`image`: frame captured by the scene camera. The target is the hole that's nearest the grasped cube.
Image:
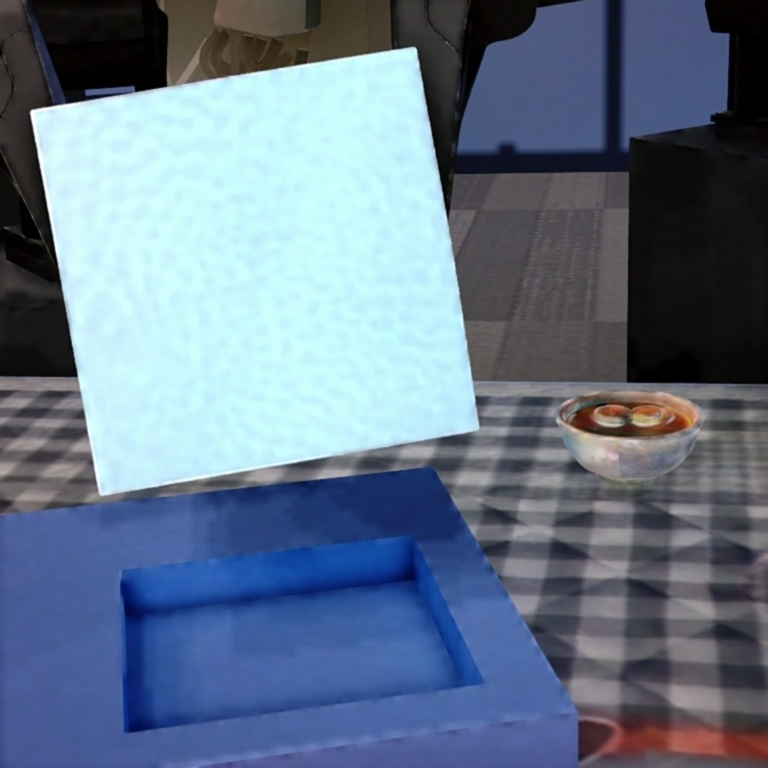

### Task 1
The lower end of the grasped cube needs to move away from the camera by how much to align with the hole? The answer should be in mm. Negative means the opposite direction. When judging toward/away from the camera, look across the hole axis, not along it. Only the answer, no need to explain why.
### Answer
15
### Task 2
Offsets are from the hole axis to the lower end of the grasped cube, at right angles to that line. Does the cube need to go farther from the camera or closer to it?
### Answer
Farther from the camera, by 15 mm.
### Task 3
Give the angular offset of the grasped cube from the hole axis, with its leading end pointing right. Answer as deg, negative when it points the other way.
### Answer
6
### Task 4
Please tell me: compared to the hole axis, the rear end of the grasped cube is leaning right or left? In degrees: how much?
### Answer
6° left
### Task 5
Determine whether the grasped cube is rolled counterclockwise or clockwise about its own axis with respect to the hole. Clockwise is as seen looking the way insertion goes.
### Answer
Clockwise
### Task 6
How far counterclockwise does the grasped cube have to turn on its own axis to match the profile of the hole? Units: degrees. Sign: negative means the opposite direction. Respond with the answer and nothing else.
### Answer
5
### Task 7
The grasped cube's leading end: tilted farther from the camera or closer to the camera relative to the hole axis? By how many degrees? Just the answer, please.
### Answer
15° closer
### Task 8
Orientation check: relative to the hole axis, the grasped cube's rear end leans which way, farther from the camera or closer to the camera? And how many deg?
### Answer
15° farther
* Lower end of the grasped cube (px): (291, 443)
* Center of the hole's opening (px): (286, 621)
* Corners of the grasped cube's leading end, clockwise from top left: (140, 453), (440, 401), (481, 430), (98, 497)
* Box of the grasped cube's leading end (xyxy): [98, 401, 481, 497]
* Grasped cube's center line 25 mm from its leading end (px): (266, 301)
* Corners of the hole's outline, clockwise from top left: (119, 570), (412, 535), (486, 683), (123, 733)
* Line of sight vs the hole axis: 62°
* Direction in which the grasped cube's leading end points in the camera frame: [0.16, 0.98, 0.07]
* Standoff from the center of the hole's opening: 43 mm
